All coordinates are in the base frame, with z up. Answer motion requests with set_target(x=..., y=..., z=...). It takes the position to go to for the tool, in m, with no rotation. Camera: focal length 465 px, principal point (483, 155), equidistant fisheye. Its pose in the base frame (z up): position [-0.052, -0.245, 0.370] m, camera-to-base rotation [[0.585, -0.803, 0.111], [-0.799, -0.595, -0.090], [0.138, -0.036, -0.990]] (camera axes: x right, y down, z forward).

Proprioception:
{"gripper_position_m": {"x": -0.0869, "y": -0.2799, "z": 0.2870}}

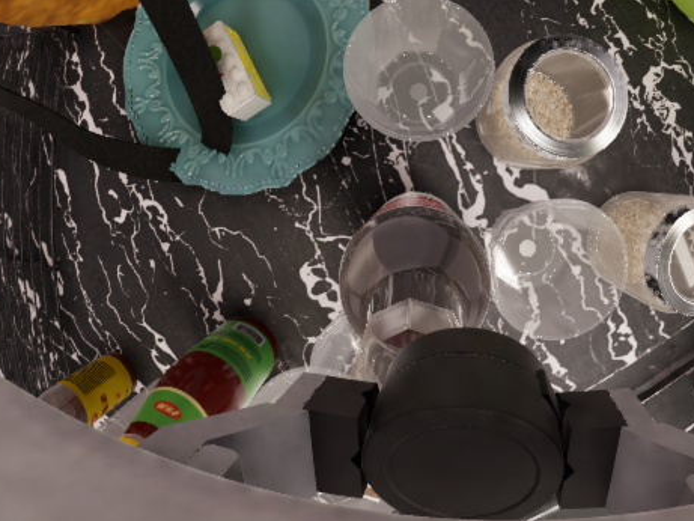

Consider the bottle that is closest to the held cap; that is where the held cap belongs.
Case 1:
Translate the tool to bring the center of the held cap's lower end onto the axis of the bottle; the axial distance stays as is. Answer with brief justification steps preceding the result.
Now at {"x": -0.0869, "y": -0.2799, "z": 0.2870}
Move by {"x": -0.0072, "y": 0.0078, "z": 0.0000}
x: -0.0869 - 0.0072 = -0.0941
y: -0.2799 + 0.0078 = -0.2721
z: 0.2870 + 0.0000 = 0.2870
So: set_target(x=-0.0941, y=-0.2721, z=0.2870)
